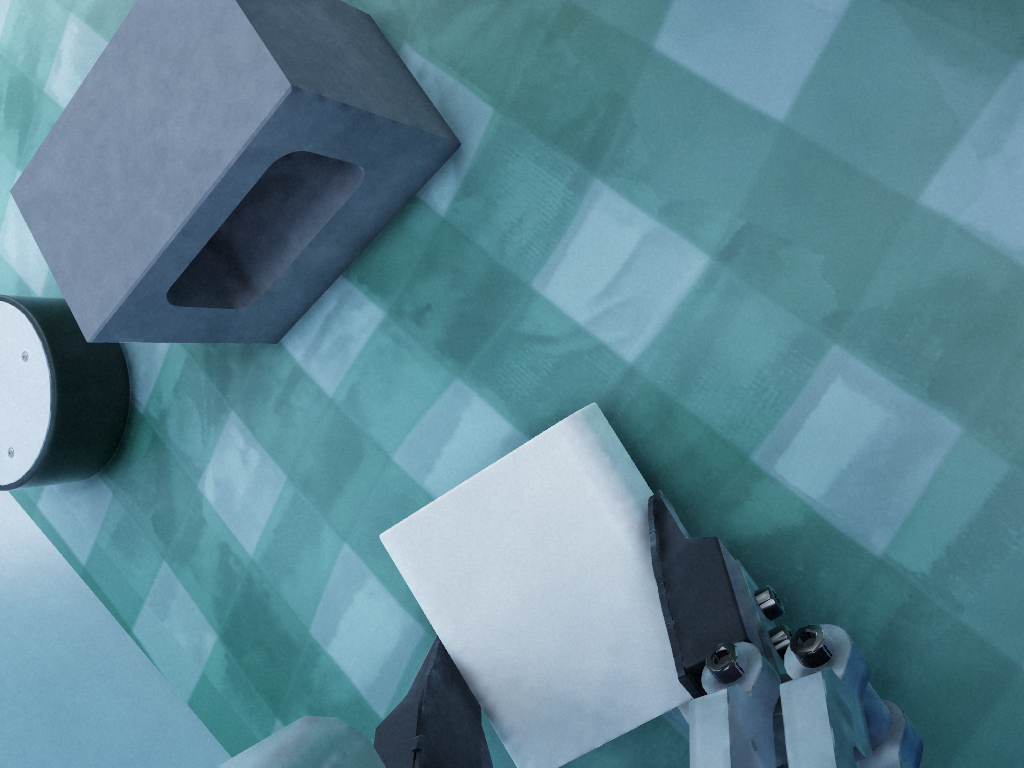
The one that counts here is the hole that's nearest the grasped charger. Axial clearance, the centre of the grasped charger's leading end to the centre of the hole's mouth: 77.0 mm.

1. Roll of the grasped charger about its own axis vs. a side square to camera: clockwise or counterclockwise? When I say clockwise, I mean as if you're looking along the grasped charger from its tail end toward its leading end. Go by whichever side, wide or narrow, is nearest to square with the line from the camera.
Counterclockwise

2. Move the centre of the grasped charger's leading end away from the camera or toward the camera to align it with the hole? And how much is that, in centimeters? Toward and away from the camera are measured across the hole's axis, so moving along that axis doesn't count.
Away, 0.06 cm

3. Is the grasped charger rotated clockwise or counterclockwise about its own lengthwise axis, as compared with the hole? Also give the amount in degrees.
Clockwise, 11 deg

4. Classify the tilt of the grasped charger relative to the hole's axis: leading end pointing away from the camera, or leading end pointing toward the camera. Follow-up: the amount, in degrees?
Toward, 12 deg
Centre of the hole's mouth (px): (266, 236)
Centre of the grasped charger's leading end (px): (488, 467)
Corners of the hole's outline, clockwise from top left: (286, 145), (374, 169), (249, 310), (155, 305)
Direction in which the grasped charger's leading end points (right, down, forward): [-0.53, -0.85, 0.08]
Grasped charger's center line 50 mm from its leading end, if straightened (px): (617, 671)
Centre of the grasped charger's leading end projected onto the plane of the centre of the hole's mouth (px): (320, 203)
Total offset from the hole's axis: 1.51 cm
